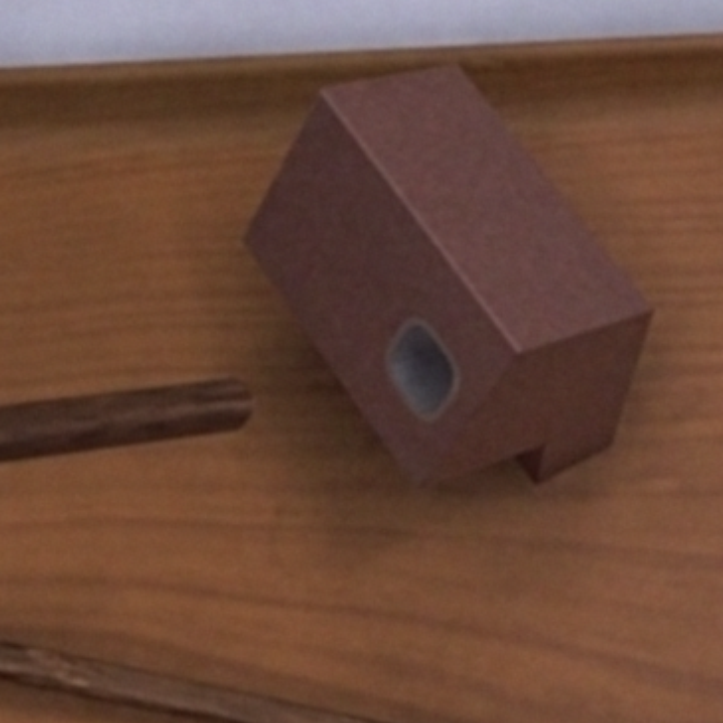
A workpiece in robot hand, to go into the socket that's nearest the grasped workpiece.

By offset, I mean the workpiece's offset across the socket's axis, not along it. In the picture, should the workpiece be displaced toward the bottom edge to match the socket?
Yes

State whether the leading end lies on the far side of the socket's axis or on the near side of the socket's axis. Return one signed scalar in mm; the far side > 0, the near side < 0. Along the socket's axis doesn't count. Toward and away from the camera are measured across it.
-5.2

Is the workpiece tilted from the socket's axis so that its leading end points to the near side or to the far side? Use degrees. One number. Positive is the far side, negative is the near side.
-1.5

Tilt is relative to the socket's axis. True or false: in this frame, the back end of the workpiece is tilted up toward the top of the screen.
True
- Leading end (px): (240, 403)
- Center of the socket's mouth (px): (421, 369)
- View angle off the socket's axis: 49.1°
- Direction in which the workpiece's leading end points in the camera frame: [0.82, -0.10, 0.57]
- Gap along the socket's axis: 35.1 mm
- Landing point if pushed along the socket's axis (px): (439, 343)
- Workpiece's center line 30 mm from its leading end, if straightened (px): (40, 464)
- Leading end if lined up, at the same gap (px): (225, 431)
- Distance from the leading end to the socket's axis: 5.9 mm
